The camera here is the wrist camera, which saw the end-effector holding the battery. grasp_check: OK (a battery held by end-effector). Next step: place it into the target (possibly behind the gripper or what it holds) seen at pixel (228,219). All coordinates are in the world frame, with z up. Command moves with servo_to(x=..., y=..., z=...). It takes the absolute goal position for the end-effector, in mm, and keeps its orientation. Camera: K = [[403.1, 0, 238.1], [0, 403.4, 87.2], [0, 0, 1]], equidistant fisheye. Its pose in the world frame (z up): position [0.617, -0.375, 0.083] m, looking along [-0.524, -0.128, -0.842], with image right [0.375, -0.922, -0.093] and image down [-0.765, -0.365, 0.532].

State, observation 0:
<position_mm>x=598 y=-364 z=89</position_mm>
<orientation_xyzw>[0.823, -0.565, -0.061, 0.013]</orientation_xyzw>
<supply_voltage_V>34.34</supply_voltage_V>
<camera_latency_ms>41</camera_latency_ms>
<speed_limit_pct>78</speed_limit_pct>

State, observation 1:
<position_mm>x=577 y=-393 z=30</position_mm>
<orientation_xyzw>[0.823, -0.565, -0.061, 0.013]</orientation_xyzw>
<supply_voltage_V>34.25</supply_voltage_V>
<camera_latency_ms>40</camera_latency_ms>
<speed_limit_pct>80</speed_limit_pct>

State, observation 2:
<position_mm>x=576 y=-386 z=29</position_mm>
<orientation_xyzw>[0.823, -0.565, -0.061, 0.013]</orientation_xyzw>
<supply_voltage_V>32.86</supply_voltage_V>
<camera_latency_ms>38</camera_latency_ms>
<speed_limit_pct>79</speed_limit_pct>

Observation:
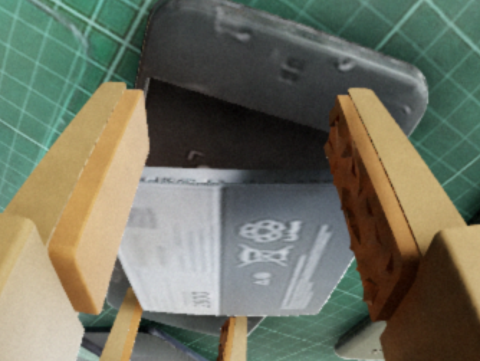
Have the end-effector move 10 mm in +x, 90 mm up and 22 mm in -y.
servo_to(x=586, y=-408, z=119)
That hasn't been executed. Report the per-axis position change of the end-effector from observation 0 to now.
x=-22 y=-22 z=-60
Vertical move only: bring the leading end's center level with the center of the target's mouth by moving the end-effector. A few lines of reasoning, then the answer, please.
Now at x=576 y=-386 z=29
Move by x=0 y=0 z=-16
x: 576 + 0 = 576
y: -386 + 0 = -386
z: 29 - 16 = 13
=> servo_to(x=576, y=-386, z=13)
